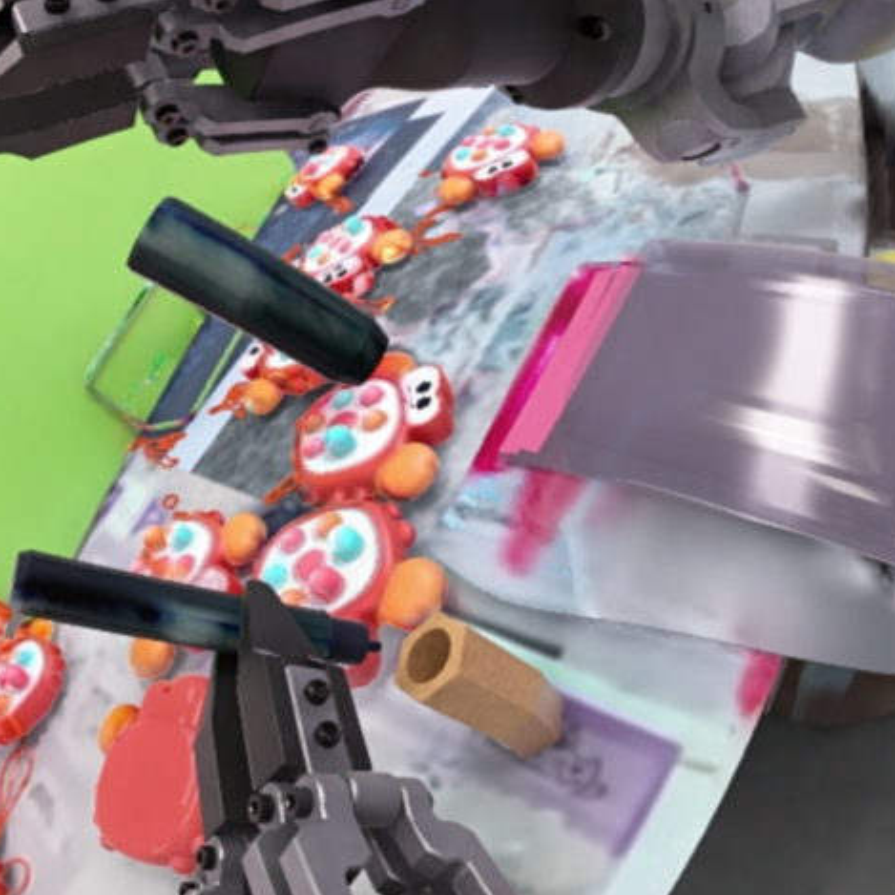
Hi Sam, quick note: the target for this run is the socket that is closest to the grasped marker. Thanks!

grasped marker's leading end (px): (380, 647)
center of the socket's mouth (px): (428, 655)
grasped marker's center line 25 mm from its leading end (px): (305, 635)
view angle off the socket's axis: 50°
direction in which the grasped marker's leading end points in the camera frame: [0.87, 0.24, 0.44]
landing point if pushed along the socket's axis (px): (426, 671)
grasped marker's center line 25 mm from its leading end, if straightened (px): (313, 611)
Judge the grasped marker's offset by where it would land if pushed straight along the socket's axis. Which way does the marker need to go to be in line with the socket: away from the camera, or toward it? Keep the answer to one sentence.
It needs to go away from the camera.
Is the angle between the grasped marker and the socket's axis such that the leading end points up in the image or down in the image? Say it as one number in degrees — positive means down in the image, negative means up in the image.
-16
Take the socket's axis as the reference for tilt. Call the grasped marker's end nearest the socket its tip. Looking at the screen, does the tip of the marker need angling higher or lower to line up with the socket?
Lower
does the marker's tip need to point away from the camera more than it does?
no
